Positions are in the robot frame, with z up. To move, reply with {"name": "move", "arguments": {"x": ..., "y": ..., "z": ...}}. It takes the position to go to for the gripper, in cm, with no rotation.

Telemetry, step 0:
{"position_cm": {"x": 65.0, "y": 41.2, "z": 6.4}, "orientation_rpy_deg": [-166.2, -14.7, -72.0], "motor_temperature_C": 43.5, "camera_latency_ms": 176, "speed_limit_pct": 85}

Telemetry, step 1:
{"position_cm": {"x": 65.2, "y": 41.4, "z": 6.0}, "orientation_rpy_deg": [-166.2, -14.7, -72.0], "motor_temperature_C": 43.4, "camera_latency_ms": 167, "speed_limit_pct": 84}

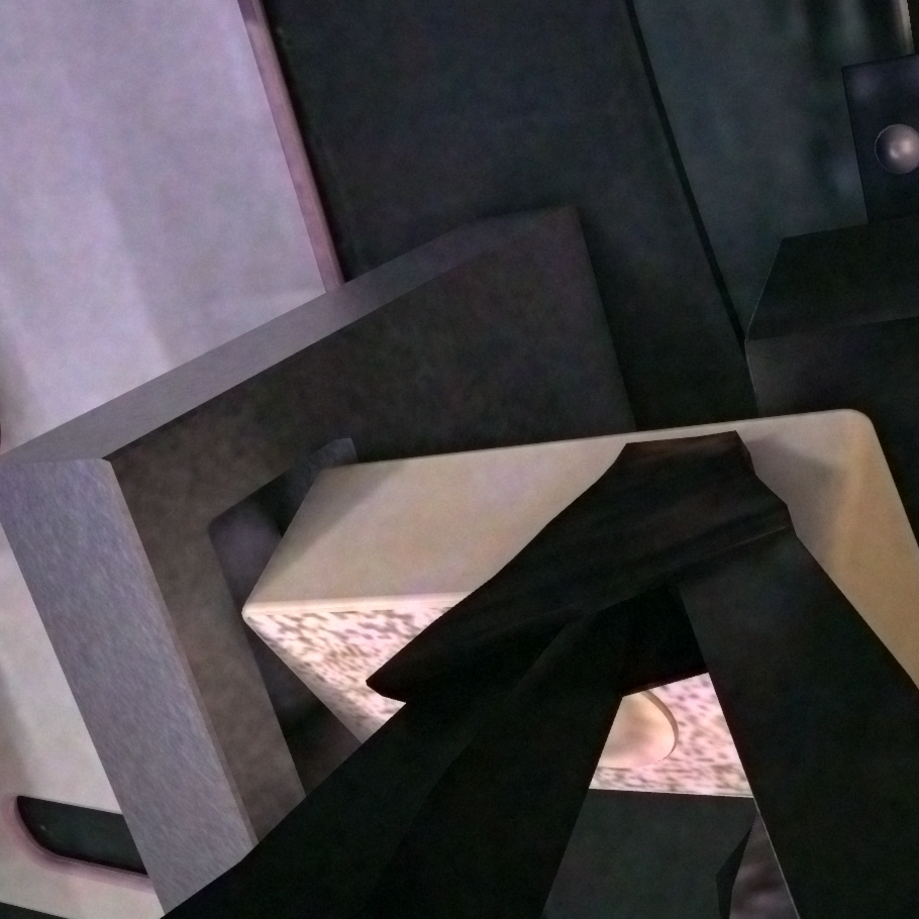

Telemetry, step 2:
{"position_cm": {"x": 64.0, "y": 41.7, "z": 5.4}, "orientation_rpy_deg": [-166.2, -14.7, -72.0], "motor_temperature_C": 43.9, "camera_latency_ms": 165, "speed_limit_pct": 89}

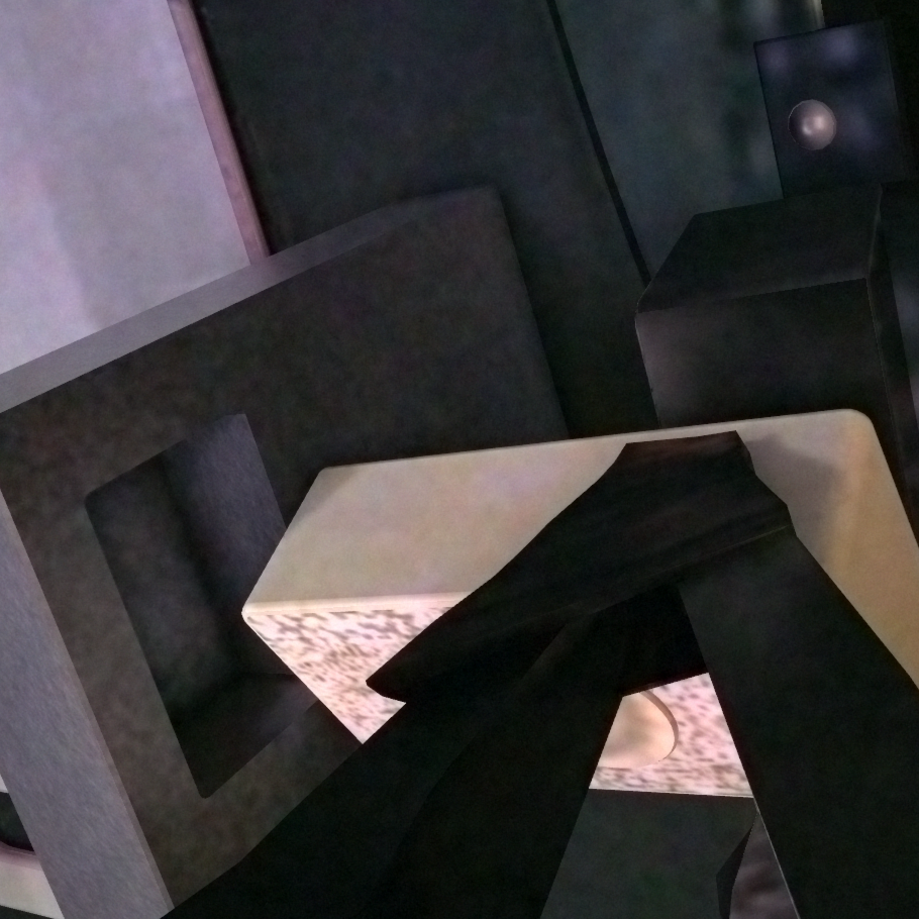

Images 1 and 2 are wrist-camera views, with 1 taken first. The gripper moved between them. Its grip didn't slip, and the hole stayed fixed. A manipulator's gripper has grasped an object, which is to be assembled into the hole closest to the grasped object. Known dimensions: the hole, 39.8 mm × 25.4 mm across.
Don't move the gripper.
{"name": "move", "arguments": {"x": 64.0, "y": 41.7, "z": 5.4}}
